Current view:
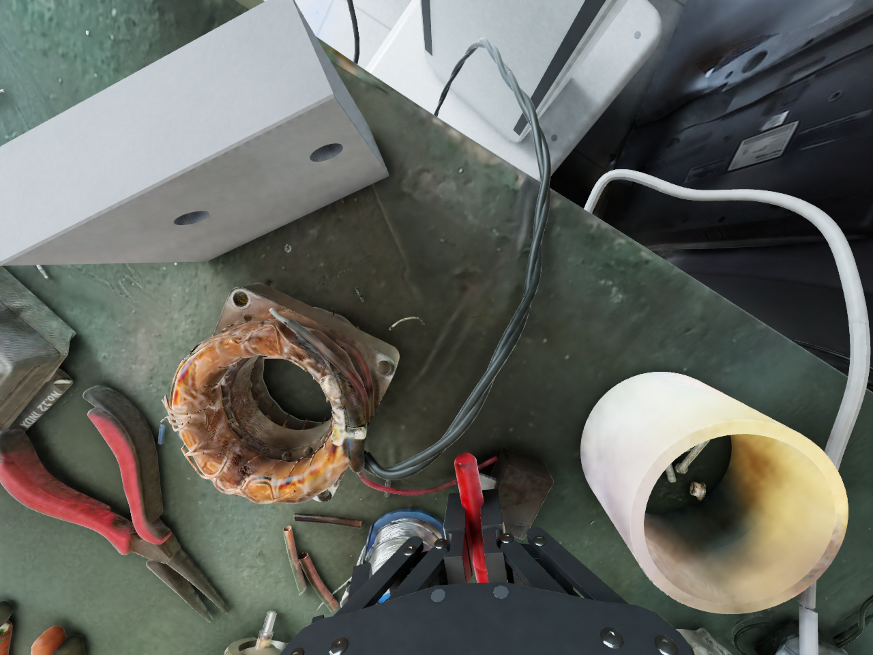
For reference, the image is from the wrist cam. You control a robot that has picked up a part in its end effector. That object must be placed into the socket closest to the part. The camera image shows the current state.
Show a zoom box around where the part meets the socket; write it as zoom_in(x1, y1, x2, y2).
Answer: zoom_in(210, 50, 730, 570)
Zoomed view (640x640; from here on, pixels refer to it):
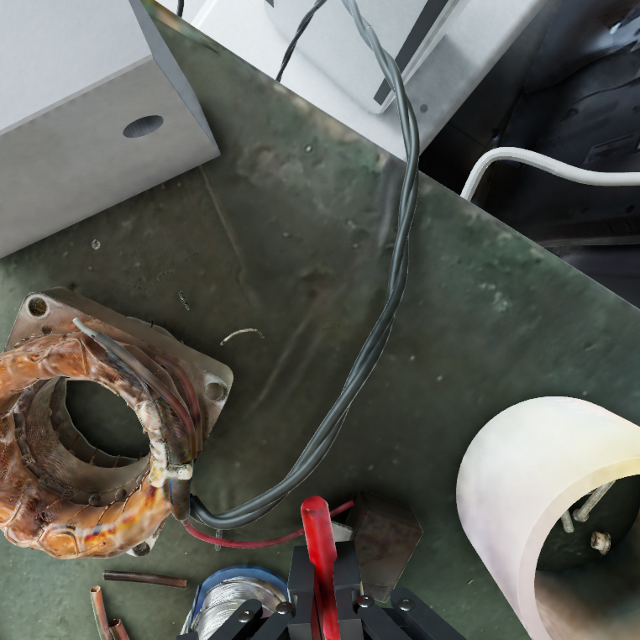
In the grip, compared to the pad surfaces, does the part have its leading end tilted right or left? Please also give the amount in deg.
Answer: left, 1°
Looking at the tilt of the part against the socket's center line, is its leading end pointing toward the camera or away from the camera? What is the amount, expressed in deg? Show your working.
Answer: If it were straight, the part would be seen about 121° from end-on
It's seen about 125° from end-on
Its tail end leans 125 - 121 = 4° away from the camera, so its leading end points toward the camera
Answer: toward, 4°
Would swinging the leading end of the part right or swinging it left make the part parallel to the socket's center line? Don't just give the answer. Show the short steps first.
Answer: Leading end at [313, 502]
30 mm back along its center line: [329, 585]
If it were straight, that would be at [350, 584]
The difference has a component of 19.8 px left
At about 3.25 px/mm, that's 19.8 / 3.25 = 6.1 mm
Its tail end leans asin(6.1 / 30) = 12° that way, so its leading end points right
Answer: left
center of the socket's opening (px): [143, 126]
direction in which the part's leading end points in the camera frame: [-0.19, -0.95, -0.24]
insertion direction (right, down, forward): [-0.39, -0.90, -0.17]
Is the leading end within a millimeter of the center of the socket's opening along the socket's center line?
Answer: no
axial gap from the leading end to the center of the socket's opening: 112.2 mm
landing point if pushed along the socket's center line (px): [143, 126]
